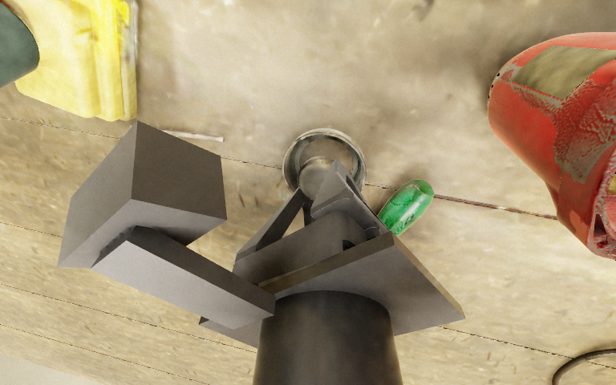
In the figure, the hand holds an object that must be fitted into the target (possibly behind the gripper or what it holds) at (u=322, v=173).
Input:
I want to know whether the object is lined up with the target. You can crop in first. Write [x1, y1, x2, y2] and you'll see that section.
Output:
[250, 80, 400, 230]
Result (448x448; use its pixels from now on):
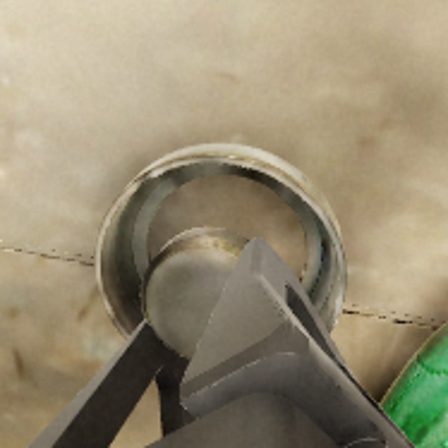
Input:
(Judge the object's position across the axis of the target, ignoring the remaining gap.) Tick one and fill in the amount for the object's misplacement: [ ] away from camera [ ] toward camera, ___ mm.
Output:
Away from camera, 1.2 mm
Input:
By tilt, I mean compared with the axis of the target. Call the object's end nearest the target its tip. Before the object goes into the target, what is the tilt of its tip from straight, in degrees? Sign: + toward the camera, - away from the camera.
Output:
-4°
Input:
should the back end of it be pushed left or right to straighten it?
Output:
right
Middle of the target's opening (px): (216, 279)
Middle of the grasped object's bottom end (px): (213, 288)
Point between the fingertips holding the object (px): (217, 294)
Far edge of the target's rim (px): (185, 372)
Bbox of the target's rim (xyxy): [101, 163, 338, 378]
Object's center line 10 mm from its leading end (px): (204, 304)
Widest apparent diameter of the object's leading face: 129 px
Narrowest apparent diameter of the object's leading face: 117 px
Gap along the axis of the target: 2.6 mm
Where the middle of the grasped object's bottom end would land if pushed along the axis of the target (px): (215, 283)
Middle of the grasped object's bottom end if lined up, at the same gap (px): (214, 284)
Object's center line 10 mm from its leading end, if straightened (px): (206, 308)
